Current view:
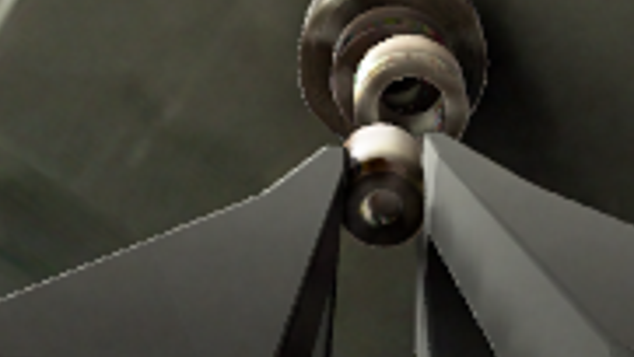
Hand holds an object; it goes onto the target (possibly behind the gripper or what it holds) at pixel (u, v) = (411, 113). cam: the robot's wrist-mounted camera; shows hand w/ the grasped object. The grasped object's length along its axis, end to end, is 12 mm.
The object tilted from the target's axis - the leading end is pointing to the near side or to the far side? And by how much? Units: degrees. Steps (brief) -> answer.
If it were straight, the object would be seen about 30° from end-on
It's seen about 32° from end-on
Its back end leans 32 - 30 = 2° to the far side, so its leading end points to the near side
=> near side, 2°
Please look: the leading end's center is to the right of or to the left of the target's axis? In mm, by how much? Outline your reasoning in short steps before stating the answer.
Leading end at [382, 159], target at [411, 113]
Gap along the axis ≈ 4.0 mm
Pushed straight on, it lands at [382, 144]
Its miss has a component of 30.0 px left
Scale that way ≈ 7.2 px/mm
Offset = 30.0 / 7.2 = 4.2 mm
=> left, 4.2 mm
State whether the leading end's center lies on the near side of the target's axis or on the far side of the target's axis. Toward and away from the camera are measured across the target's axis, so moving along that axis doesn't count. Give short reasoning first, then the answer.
Leading end at [382, 159], target at [411, 113]
Gap along the axis ≈ 4.0 mm
Pushed straight on, it lands at [382, 144]
Its miss has a component of 30.3 px to the far side
Scale that way ≈ 6.66 px/mm
Offset = 30.3 / 6.66 = 4.5 mm
=> far side
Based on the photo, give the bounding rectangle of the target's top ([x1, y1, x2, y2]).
[354, 59, 468, 165]
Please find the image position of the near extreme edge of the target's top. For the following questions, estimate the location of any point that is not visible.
[409, 58]
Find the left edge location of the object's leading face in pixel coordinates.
[339, 160]
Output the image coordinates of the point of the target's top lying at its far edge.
[412, 166]
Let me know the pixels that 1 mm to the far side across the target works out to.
6.7
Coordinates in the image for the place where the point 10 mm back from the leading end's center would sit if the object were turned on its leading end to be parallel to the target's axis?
[381, 202]
